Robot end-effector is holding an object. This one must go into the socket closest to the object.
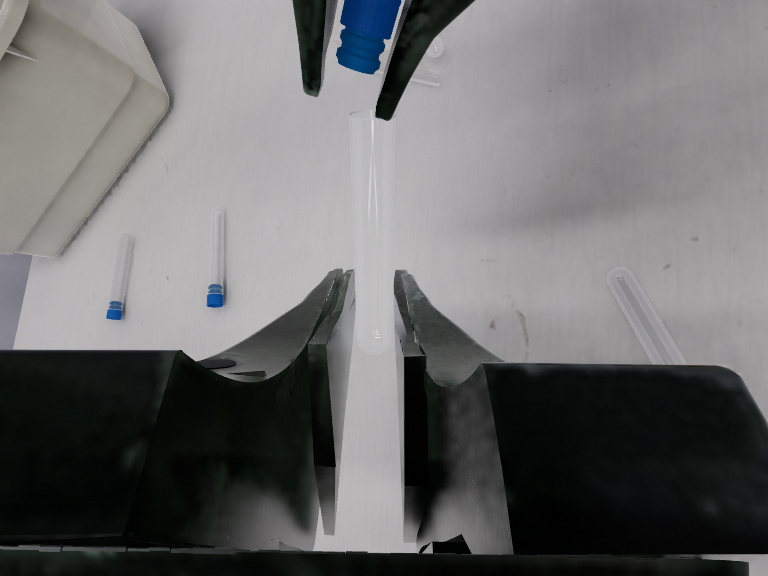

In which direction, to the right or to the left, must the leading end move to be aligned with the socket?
right
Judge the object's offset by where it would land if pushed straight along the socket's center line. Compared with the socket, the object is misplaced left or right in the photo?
Left
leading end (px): (356, 68)
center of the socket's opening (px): (372, 114)
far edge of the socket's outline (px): (372, 110)
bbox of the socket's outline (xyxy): [350, 110, 394, 118]
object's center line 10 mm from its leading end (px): (367, 23)
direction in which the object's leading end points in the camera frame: [-0.29, 0.81, 0.51]
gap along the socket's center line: 11 mm
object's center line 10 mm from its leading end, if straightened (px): (355, 21)
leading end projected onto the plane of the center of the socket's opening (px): (357, 113)
